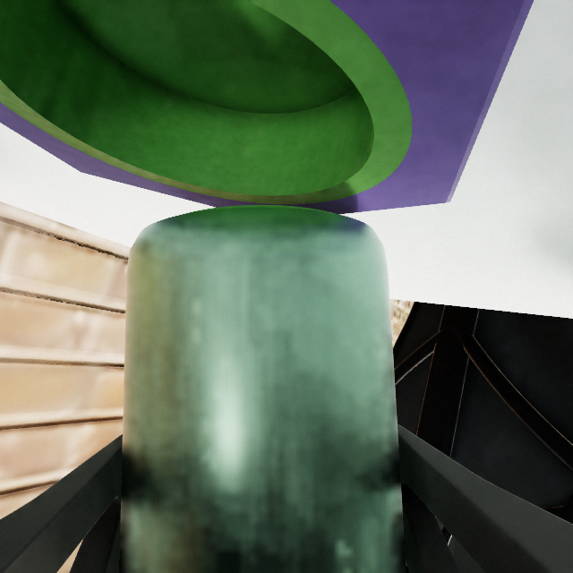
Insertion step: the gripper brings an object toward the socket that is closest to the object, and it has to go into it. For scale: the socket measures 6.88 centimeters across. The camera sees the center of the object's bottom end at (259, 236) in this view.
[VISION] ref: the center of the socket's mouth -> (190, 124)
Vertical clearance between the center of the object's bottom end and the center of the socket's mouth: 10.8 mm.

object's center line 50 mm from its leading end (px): (262, 429)
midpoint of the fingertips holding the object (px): (262, 447)
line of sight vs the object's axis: 76°
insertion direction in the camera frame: [0.18, -0.98, 0.13]
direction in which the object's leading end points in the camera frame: [-0.03, -0.99, 0.13]
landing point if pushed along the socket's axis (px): (266, 198)
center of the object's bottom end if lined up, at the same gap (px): (178, 178)
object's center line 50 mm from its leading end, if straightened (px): (222, 426)
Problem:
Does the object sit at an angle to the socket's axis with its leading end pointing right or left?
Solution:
left
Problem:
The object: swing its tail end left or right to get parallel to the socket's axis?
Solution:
left
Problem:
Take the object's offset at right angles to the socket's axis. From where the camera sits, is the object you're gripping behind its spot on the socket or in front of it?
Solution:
Behind
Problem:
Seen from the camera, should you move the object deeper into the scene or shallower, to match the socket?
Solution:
Shallower
